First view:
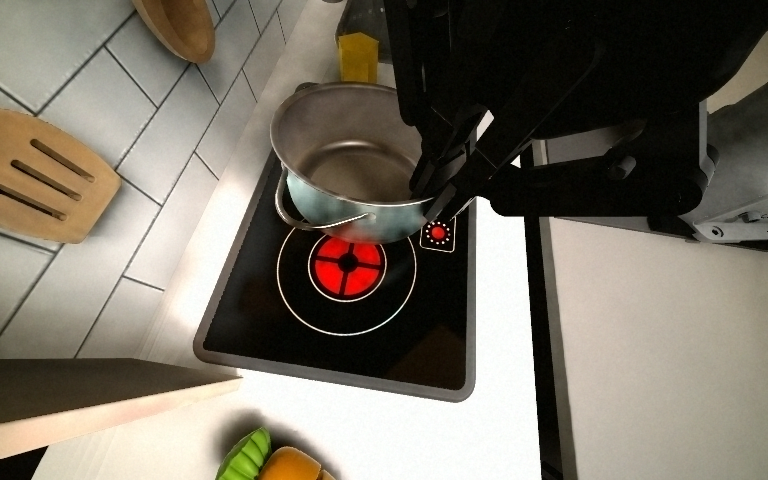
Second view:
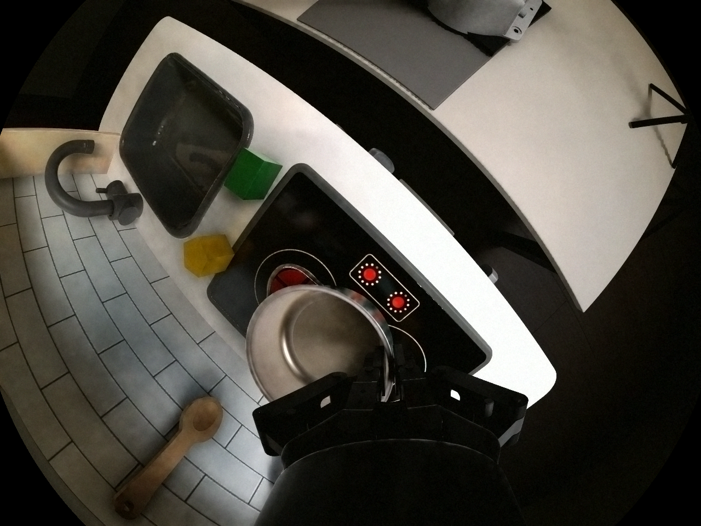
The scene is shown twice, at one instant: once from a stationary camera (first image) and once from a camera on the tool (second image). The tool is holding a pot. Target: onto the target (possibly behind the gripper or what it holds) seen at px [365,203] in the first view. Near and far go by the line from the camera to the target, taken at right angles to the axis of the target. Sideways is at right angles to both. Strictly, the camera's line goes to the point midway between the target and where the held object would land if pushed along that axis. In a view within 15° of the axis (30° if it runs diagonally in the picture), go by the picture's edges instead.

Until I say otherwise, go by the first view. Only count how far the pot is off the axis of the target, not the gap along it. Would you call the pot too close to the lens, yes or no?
Yes
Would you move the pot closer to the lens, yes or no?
No
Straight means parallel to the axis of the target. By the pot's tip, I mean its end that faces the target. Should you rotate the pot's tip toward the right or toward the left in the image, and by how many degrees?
Toward the right, 7°
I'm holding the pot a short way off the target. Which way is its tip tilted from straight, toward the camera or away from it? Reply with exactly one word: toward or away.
toward
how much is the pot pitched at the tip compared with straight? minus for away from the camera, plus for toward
+10°
